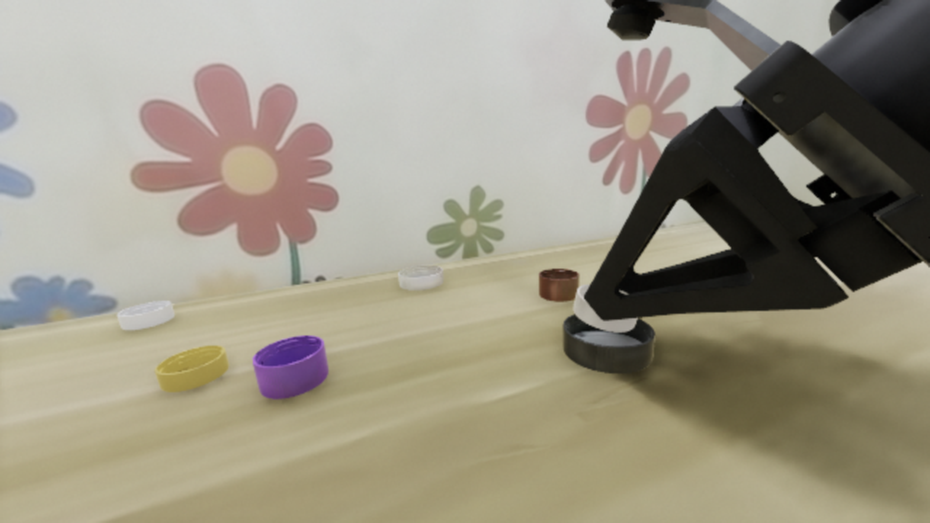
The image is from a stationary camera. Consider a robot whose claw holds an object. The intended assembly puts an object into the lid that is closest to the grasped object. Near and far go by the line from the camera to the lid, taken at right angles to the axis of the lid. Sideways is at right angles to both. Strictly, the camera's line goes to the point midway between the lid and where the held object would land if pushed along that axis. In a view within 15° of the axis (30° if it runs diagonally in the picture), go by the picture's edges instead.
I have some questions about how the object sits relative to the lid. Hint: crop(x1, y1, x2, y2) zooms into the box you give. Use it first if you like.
crop(510, 230, 700, 420)
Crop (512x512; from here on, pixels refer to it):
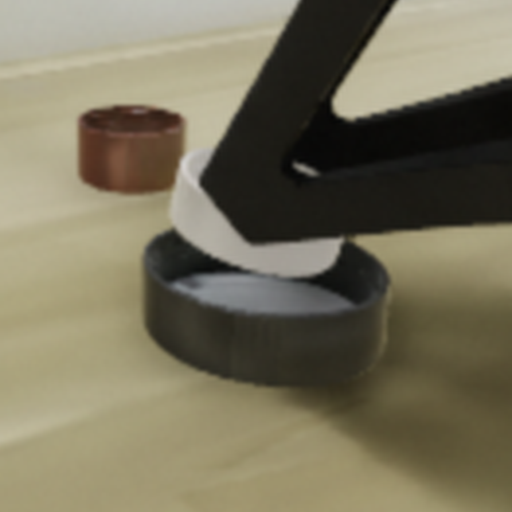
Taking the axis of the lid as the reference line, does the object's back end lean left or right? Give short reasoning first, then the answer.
Bottom at (249, 233)
10 mm back along its center line: (263, 187)
If it were straight, that would be at (251, 183)
The difference has a component of 11.8 px right
At about 5.81 px/mm, that's 11.8 / 5.81 = 2.0 mm
Its back end leans asin(2.0 / 10) = 12° that way, so its bottom points left
So: right
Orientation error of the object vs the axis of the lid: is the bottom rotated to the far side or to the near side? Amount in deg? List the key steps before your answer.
If it were straight, the object would be seen about 67° from end-on
It's seen about 64° from end-on
Its back end leans 67 - 64 = 3° to the near side, so its bottom points to the far side
So: 3° to the far side
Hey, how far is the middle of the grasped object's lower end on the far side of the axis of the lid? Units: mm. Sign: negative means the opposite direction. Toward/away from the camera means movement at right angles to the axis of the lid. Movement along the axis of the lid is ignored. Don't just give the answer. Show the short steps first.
Bottom at (249, 233), lid at (260, 262)
Gap along the axis ≈ 5.4 mm
Pushed straight in, it lands at (248, 260)
Its miss has a component of 0.9 px to the far side
Scale that way ≈ 2.2 px/mm
Offset = 0.9 / 2.2 = 0.4 mm
So: 0.4
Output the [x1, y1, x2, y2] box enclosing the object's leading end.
[168, 194, 335, 279]
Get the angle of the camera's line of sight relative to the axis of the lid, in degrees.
66
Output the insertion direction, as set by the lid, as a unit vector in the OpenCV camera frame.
[0.06, 0.97, 0.25]
